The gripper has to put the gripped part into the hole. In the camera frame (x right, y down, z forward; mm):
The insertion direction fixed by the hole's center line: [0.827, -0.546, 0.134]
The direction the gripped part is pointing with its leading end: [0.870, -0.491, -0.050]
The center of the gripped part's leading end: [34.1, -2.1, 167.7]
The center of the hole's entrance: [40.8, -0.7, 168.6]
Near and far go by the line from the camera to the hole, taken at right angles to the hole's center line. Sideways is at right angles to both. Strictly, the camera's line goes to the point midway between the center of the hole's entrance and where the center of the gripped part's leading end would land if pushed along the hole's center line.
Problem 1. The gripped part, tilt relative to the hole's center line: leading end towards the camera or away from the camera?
Towards
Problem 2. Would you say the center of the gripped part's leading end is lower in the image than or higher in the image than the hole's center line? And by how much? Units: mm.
Higher, 4.8 mm
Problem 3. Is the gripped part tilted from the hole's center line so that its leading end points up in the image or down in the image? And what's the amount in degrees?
Down, 5 deg
